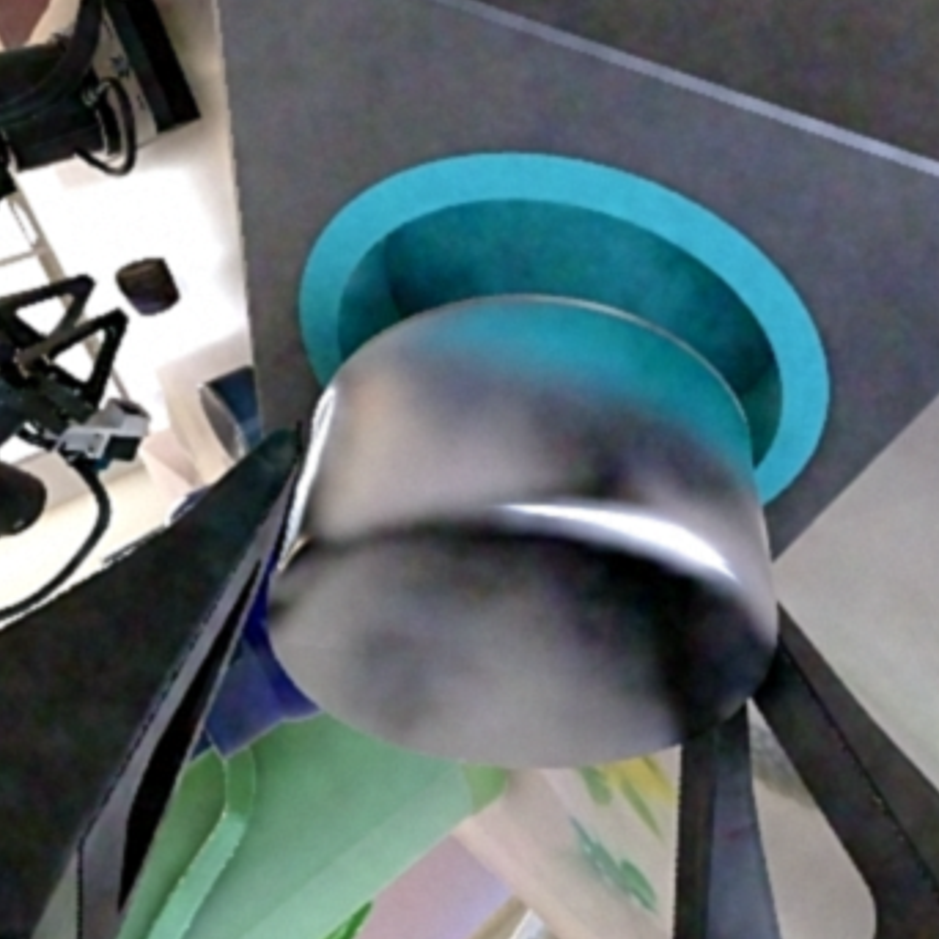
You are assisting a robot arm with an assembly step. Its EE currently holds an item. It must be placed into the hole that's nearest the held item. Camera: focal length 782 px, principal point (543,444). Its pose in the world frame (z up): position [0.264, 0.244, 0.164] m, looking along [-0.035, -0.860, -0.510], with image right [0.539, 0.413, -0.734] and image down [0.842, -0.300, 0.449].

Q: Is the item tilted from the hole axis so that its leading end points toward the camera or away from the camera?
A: Away
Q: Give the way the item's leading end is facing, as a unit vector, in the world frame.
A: [-0.60, -0.39, -0.70]
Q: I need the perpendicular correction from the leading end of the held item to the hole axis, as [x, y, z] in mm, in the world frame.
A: [-3.3, 7.3, 0.4]
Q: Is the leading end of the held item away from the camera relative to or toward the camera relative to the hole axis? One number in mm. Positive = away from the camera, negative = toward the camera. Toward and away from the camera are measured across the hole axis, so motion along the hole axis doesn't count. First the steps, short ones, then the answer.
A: Leading end at (531,468), hole at (550,395)
Gap along the axis ≈ 9.5 mm
Pushed straight in, it lands at (544,425)
Its miss has a component of 30.6 px away from the camera
Scale that way ≈ 3.84 px/mm
Offset = 30.6 / 3.84 = 8.0 mm
Answer: 8.0
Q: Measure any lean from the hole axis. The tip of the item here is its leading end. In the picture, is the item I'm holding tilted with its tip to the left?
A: Yes
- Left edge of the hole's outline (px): (337,330)
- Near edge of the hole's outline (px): (605,213)
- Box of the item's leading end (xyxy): [318, 289, 747, 590]
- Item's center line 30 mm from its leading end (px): (522,626)
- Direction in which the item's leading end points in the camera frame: [0.03, -0.70, 0.71]
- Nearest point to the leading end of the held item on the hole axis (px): (537,439)
